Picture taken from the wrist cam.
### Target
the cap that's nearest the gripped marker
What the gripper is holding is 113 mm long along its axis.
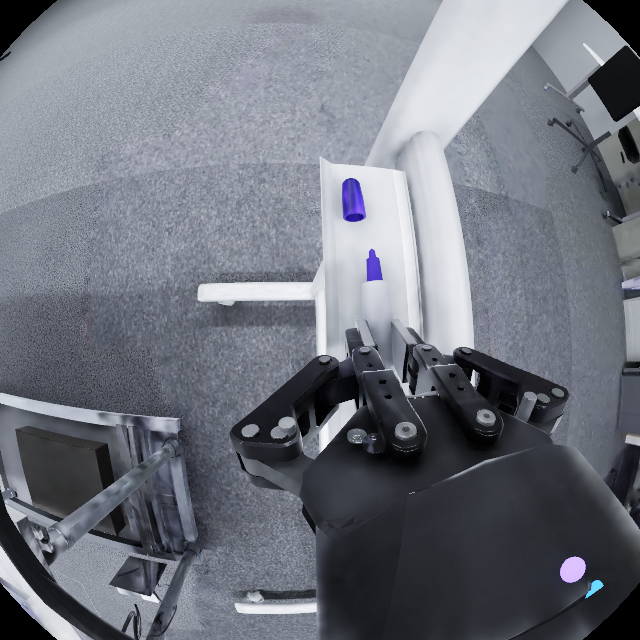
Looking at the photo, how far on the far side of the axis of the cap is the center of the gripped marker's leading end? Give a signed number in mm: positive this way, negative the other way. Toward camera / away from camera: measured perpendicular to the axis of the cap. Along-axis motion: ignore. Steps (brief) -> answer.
Leading end at (371, 248), cap at (354, 217)
Gap along the axis ≈ 23.3 mm
Pushed straight in, it lands at (367, 214)
Its miss has a component of 2.1 px nearer to the camera
Scale that way ≈ 0.66 px/mm
Offset = 2.1 / 0.66 = 3.2 mm
Answer: -3.2
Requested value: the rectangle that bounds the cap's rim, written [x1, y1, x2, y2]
[345, 213, 363, 221]
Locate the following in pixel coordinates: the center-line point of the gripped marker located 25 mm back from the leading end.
(375, 287)
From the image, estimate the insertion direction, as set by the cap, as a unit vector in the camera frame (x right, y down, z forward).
[-0.06, -0.99, 0.09]
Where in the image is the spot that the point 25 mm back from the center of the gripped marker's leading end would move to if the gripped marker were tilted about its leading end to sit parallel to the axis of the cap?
(375, 287)
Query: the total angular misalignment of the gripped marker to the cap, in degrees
1°
